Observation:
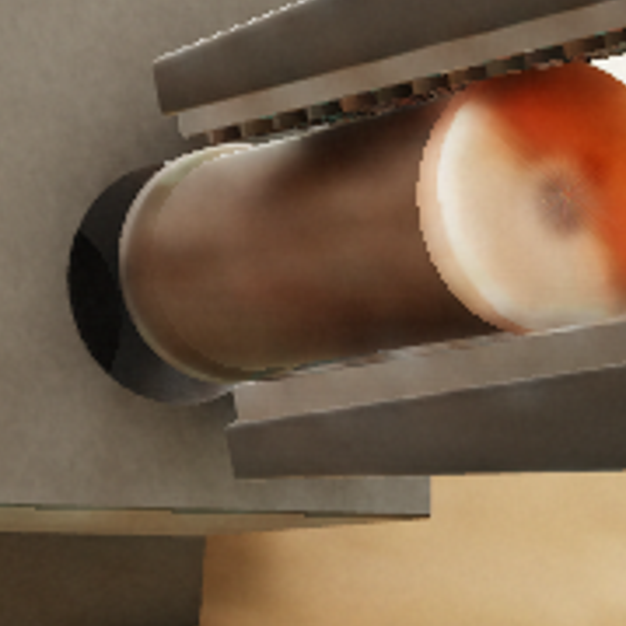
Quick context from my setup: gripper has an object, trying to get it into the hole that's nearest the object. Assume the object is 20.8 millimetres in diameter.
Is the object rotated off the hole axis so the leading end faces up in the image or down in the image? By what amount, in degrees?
0 deg
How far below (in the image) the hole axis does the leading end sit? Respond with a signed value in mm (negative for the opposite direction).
-0.6
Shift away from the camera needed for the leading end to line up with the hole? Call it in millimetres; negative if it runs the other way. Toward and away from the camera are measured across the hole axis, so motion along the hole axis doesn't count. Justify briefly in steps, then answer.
Leading end at (222, 266), hole at (178, 283)
Gap along the axis ≈ 6.5 mm
Pushed straight in, it lands at (190, 273)
Its miss has a component of 13.9 px away from the camera
Scale that way ≈ 9.97 px/mm
Offset = 13.9 / 9.97 = 1.4 mm
Answer: -1.4
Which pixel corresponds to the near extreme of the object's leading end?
(118, 289)
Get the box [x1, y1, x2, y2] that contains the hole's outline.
[67, 163, 285, 404]
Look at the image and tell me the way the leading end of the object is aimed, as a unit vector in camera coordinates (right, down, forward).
[-0.36, 0.01, 0.93]
